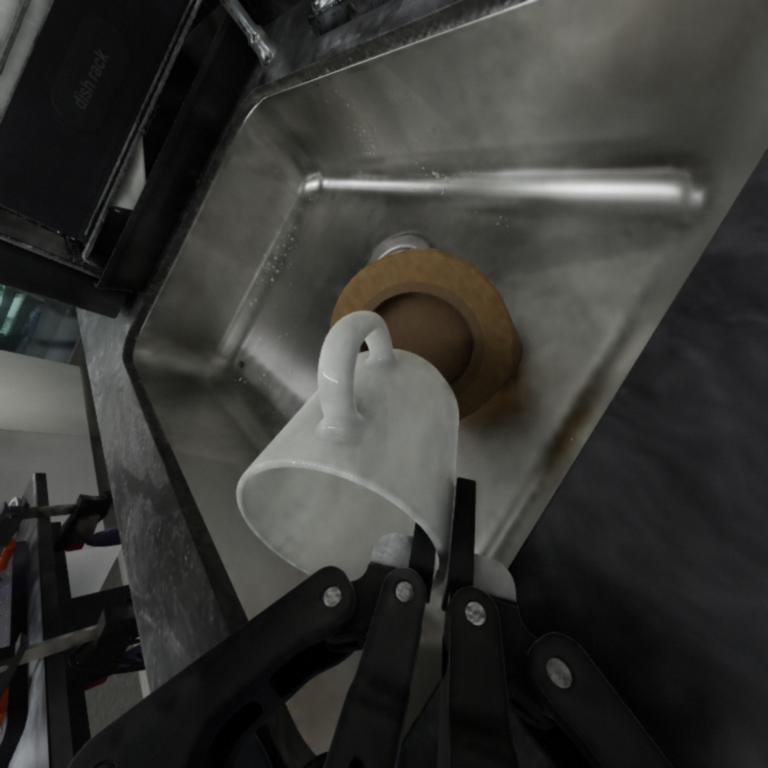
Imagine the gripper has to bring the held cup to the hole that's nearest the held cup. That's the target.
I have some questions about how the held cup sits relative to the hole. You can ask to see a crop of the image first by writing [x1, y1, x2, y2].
[220, 160, 630, 570]
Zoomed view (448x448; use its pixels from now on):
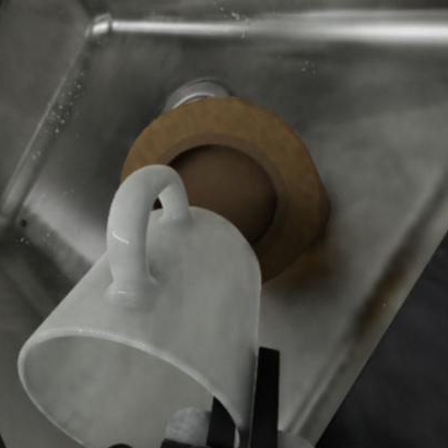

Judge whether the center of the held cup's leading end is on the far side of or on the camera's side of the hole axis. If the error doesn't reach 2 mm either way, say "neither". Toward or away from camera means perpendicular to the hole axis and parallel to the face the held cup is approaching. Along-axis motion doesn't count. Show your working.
Leading end at (192, 258), hole at (212, 208)
Gap along the axis ≈ 32.6 mm
Pushed straight in, it lands at (202, 233)
Its miss has a component of 27.0 px away from the camera
Scale that way ≈ 1.47 px/mm
Offset = 27.0 / 1.47 = 18.4 mm
Final answer: far side

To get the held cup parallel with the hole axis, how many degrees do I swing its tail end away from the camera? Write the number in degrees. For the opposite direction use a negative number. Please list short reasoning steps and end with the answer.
If it were straight, the held cup would be seen about 32° from end-on
It's seen about 38° from end-on
Its tail end leans 38 - 32 = 6° away from the camera, so its leading end points towards the camera
Final answer: -6
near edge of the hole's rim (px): (238, 149)
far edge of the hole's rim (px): (191, 257)
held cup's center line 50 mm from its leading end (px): (163, 325)
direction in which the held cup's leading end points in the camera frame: [0.27, -0.54, 0.80]
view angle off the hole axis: 22°
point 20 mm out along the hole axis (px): (207, 221)
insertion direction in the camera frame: [0.25, -0.45, 0.86]
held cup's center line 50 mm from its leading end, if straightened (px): (166, 317)
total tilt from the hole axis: 6°
